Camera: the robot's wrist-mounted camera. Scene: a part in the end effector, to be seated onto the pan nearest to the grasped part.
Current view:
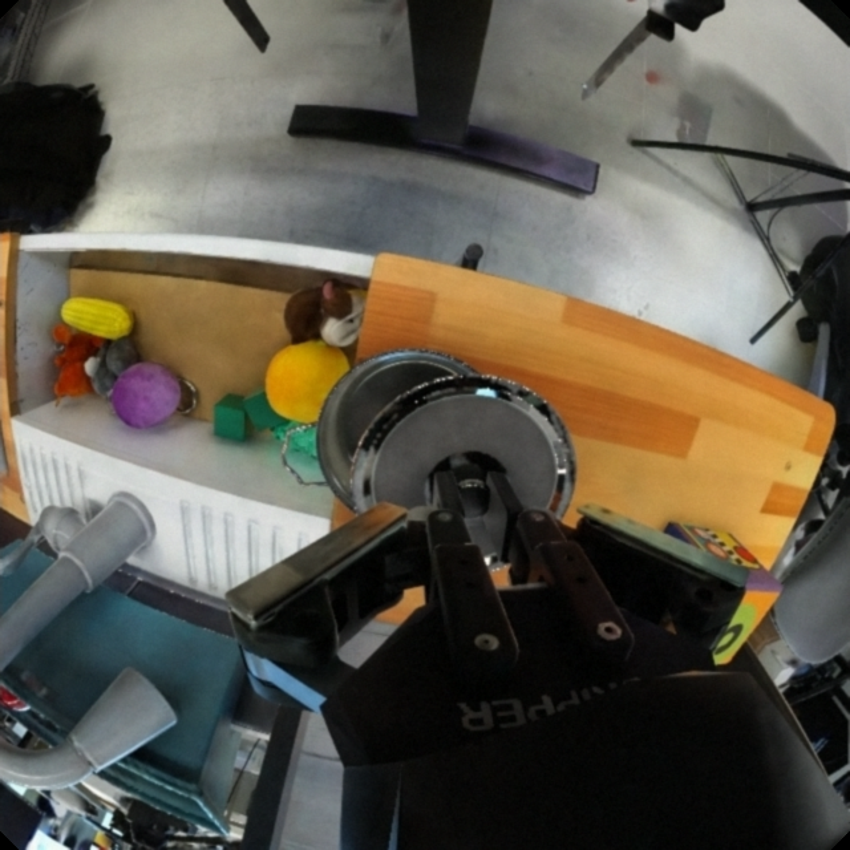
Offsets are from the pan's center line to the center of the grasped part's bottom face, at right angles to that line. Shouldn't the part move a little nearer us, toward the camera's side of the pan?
Yes
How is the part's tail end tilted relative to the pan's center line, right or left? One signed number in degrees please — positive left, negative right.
-3
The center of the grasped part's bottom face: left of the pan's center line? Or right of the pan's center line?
Right
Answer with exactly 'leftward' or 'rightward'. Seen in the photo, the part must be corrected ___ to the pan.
leftward
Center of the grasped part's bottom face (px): [466, 486]
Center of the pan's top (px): [412, 449]
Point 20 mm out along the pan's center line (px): [411, 465]
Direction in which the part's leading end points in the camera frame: [-0.05, -0.34, 0.94]
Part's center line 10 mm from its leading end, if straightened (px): [468, 497]
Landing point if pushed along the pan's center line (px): [461, 458]
